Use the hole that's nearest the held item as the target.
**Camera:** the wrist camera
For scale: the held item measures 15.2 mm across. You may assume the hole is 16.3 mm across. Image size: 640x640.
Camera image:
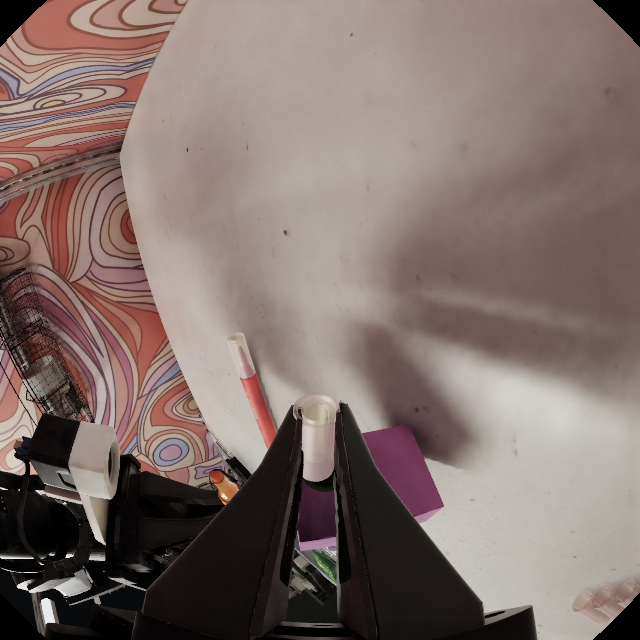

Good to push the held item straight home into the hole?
No. Swing the held item's back end 5° closer to the camera, pivoting on its leading end. Shift the held item 4.2 mm right. Then push it straight in.
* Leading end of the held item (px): [315, 465]
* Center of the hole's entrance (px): [325, 469]
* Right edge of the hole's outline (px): [344, 471]
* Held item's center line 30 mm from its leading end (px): [316, 421]
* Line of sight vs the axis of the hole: 25°
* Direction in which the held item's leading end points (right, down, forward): [-0.02, 0.86, 0.52]
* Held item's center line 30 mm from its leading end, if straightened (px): [318, 427]
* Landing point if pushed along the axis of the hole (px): [315, 469]
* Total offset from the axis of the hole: 4.2 mm
